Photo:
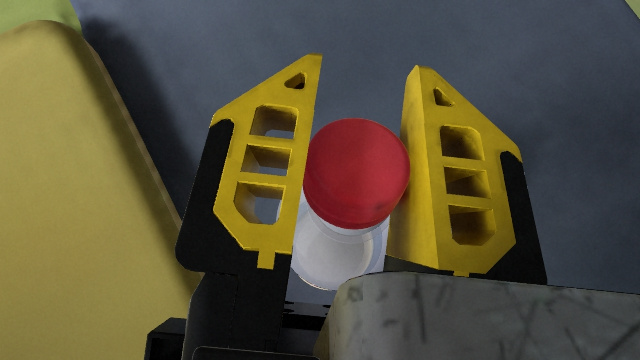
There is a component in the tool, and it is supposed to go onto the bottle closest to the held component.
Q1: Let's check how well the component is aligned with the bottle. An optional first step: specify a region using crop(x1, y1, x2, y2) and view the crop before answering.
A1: crop(270, 100, 430, 260)
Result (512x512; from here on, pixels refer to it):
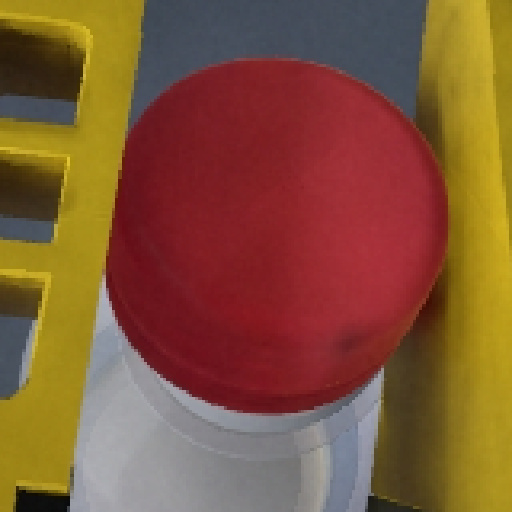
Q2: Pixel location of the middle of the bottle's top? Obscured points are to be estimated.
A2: (270, 288)
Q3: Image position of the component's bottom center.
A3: (258, 271)
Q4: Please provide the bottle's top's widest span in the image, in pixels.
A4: 271 px
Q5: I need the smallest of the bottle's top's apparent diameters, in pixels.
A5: 261 px
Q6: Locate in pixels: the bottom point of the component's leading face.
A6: (268, 416)
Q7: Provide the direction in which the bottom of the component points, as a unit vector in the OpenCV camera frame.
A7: [-0.10, 0.48, 0.87]
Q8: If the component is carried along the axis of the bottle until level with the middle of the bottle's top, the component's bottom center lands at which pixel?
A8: (253, 284)
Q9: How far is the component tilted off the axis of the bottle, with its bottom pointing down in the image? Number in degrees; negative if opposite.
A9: +14.9
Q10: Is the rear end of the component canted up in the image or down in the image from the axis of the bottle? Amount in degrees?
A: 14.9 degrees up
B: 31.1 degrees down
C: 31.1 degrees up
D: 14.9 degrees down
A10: A
